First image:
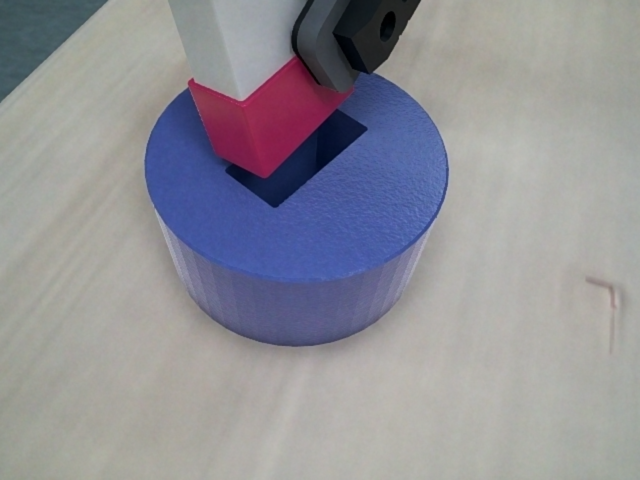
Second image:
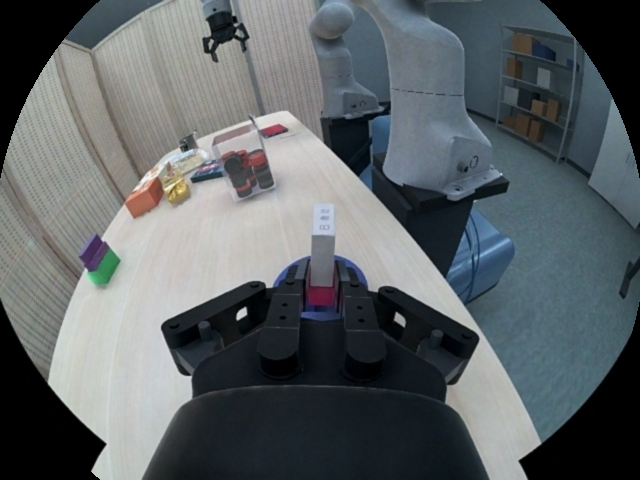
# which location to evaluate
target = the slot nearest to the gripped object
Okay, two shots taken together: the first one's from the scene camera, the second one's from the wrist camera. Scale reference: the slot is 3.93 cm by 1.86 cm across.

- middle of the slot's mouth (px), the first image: [299, 148]
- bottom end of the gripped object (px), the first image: [287, 121]
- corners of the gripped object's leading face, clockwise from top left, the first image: [214, 154], [304, 72], [355, 90], [265, 180]
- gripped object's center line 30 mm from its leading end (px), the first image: [262, 13]
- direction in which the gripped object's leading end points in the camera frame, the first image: [0.12, 0.59, 0.80]
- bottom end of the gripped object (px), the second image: [321, 285]
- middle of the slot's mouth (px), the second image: [317, 290]
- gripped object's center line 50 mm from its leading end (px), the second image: [323, 236]
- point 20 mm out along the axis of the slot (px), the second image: [313, 276]
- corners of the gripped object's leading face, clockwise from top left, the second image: [311, 267], [332, 267], [332, 305], [308, 305]
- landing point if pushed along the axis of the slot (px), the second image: [322, 290]
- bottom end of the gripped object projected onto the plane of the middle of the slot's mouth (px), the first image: [287, 141]

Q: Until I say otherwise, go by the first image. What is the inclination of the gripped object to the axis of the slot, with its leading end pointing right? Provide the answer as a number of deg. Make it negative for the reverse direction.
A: 10

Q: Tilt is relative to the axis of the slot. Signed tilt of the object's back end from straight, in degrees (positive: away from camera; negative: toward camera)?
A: +3°

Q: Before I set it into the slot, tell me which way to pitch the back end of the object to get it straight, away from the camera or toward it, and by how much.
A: Toward the camera by 3°

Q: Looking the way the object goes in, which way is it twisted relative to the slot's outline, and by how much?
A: Counterclockwise, 4°

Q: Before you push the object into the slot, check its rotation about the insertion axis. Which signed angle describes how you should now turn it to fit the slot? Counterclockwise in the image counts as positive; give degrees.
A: -4°

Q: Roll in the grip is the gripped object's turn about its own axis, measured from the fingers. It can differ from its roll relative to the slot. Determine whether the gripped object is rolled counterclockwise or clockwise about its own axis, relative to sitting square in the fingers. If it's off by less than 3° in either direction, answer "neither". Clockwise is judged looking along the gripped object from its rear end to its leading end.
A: neither

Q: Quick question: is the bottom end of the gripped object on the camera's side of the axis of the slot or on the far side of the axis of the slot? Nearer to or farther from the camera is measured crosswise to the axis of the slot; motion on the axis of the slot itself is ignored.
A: far side

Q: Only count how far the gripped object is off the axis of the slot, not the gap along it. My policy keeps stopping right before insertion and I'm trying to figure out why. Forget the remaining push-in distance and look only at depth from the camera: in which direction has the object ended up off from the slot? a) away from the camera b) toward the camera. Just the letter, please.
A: a
